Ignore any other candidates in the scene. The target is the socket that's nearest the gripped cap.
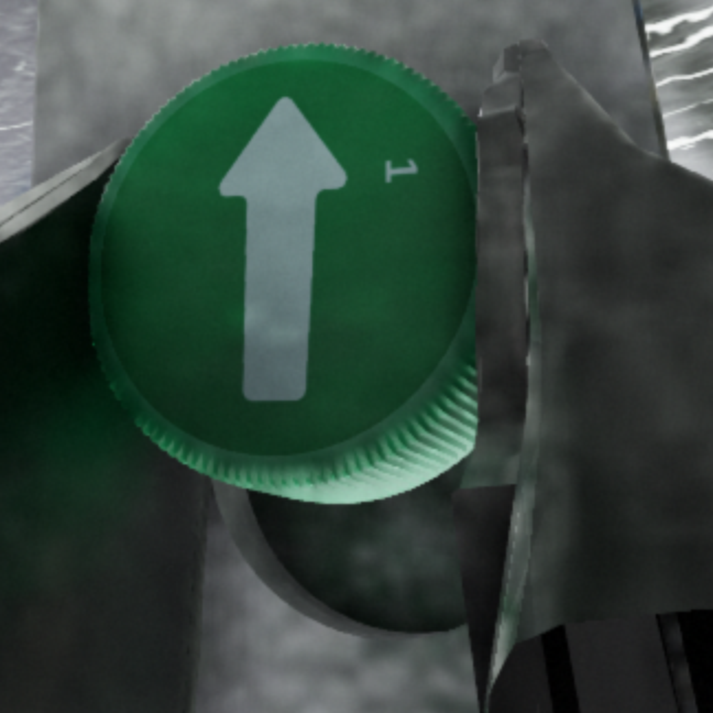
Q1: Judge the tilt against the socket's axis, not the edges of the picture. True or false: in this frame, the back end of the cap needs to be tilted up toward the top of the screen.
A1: False
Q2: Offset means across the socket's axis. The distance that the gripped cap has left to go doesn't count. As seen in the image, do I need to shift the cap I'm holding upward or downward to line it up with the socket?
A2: downward
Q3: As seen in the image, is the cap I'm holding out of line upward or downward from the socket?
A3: upward
